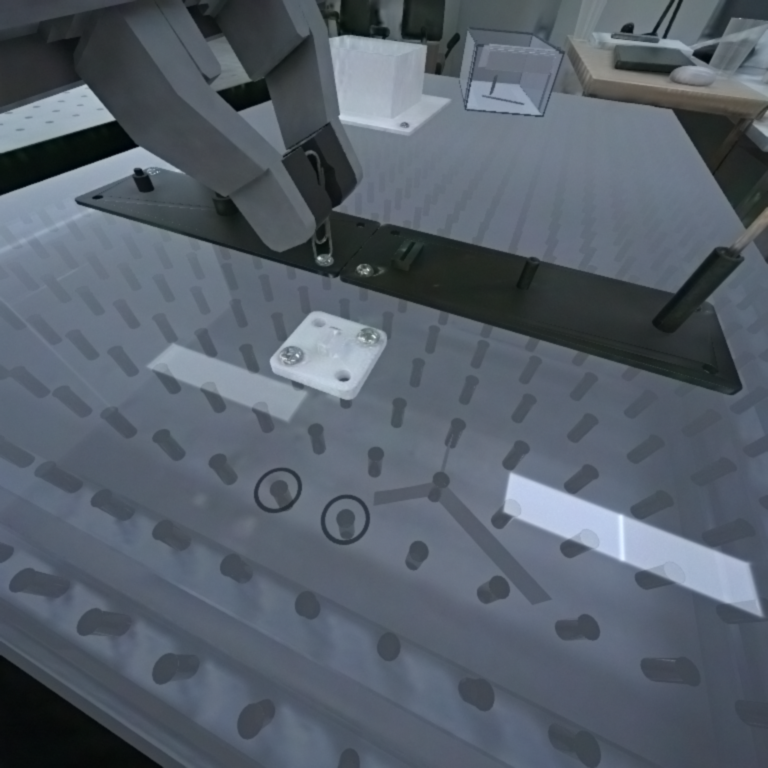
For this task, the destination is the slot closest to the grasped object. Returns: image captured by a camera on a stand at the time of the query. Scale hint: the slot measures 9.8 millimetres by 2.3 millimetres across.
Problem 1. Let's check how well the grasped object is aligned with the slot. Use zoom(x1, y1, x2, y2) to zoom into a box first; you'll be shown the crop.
zoom(200, 190, 400, 390)
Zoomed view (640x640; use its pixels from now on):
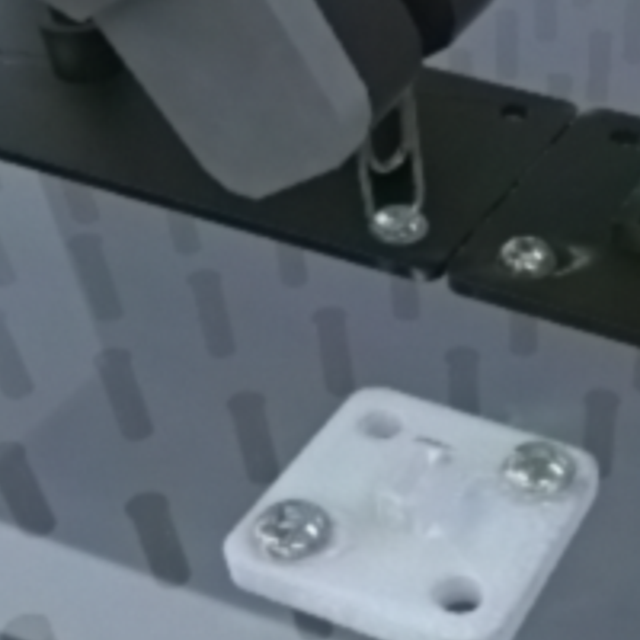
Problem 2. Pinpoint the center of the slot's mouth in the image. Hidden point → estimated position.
[417, 469]
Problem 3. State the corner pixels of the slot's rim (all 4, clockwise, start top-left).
[426, 444], [441, 449], [407, 495], [392, 489]
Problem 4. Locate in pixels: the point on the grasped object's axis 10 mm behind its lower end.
[388, 148]
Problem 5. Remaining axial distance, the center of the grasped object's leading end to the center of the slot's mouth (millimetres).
35 mm
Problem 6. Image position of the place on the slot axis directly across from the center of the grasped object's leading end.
[394, 233]
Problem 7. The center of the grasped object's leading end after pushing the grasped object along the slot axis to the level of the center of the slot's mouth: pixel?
[421, 468]
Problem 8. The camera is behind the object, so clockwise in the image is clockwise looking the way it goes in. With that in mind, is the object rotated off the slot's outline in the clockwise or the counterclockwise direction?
It's rotated off in the clockwise direction.
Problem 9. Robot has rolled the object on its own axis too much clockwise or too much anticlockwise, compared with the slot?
clockwise
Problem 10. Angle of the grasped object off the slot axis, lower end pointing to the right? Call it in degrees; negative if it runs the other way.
2
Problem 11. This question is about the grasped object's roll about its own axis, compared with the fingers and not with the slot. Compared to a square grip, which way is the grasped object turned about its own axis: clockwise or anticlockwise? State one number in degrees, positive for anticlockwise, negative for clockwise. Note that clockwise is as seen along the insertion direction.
-21
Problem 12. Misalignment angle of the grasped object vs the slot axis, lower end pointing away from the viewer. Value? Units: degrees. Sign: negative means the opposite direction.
5
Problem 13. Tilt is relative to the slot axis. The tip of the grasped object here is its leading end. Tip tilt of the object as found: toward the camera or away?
As found, the tip is tilted 5° away from the camera.
